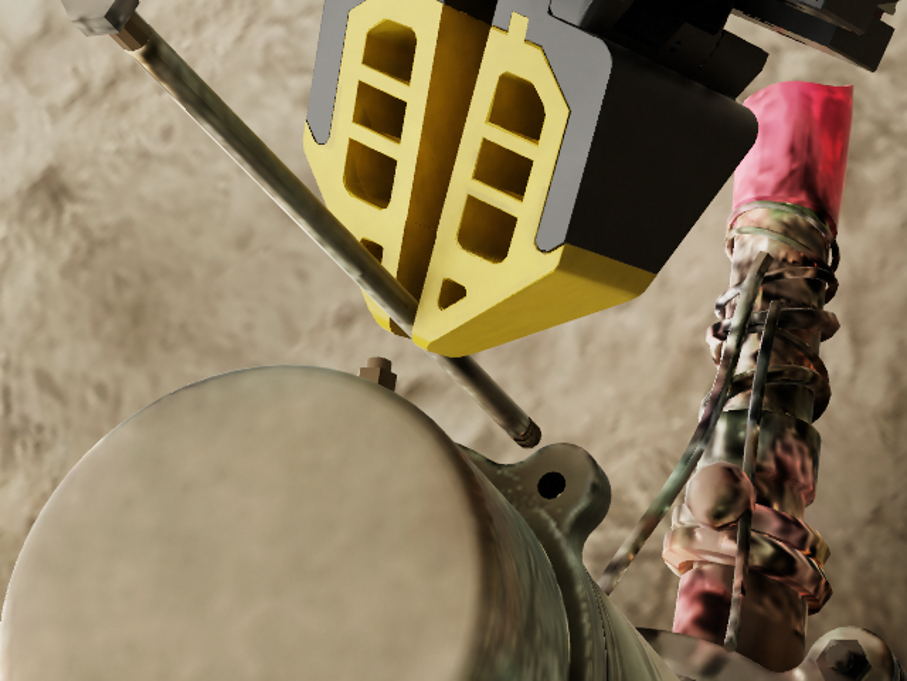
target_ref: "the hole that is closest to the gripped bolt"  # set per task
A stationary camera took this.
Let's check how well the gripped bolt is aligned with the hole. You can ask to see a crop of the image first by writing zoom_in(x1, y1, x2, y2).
zoom_in(460, 350, 640, 530)
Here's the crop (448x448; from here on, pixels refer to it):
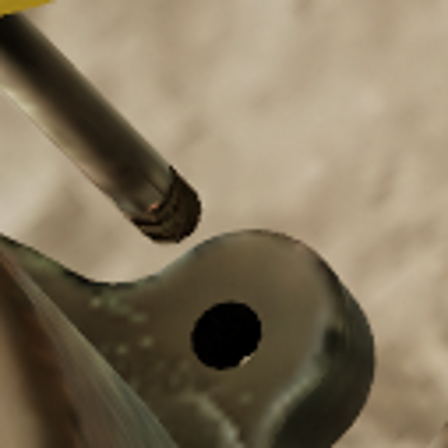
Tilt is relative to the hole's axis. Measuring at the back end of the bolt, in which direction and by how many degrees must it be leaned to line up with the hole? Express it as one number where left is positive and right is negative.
-1.6°
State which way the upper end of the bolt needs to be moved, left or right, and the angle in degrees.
Right, 1.6 degrees
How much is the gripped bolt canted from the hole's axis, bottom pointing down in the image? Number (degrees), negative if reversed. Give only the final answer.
-2.1
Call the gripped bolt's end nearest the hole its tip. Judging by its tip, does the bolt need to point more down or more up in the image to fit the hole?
down
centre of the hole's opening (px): (226, 335)
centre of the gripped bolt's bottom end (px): (172, 215)
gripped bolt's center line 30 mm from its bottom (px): (33, 74)
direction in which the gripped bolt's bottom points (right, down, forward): [0.36, 0.38, 0.85]
